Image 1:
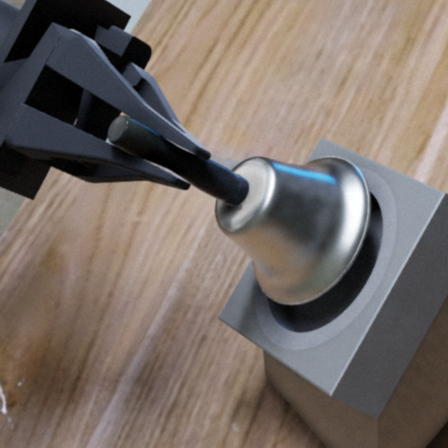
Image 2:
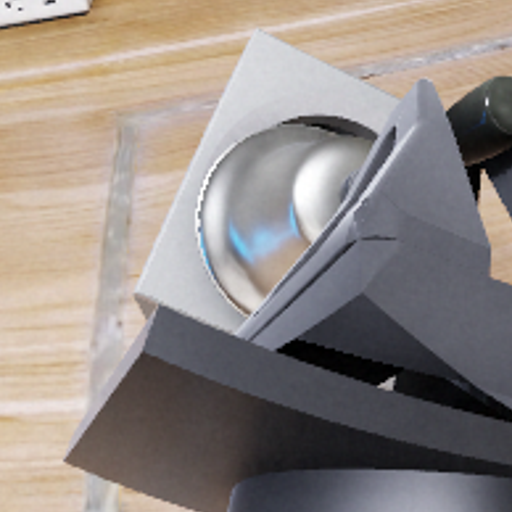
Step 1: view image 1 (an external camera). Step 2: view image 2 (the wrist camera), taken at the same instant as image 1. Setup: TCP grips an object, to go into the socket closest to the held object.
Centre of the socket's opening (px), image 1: x=323, y=257
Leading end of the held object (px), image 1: x=312, y=230
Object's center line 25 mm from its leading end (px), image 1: x=276, y=212
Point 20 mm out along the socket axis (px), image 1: x=294, y=240
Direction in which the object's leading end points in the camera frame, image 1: [0.63, 0.36, 0.69]
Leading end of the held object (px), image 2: x=304, y=229
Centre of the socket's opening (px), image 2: x=329, y=216
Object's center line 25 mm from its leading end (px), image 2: x=329, y=215
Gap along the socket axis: 6.7 mm
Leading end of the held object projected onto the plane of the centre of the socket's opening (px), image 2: x=299, y=231
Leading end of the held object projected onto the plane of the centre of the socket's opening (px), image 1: x=321, y=236
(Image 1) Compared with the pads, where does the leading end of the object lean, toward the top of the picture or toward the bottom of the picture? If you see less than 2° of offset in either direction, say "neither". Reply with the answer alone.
neither
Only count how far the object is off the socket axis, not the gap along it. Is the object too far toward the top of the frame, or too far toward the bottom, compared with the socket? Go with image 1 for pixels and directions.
Too far toward the top
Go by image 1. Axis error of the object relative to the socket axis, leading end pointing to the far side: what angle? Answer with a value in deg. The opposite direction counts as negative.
4.7
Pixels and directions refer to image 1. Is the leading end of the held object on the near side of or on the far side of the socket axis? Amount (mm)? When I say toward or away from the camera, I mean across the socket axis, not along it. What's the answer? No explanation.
10.0 mm to the far side
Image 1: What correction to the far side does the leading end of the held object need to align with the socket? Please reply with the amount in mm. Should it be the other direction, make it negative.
-10.0
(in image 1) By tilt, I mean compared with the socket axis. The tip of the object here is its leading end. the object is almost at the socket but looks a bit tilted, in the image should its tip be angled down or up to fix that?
its tip should be angled down.
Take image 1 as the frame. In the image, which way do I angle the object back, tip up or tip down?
Tip down
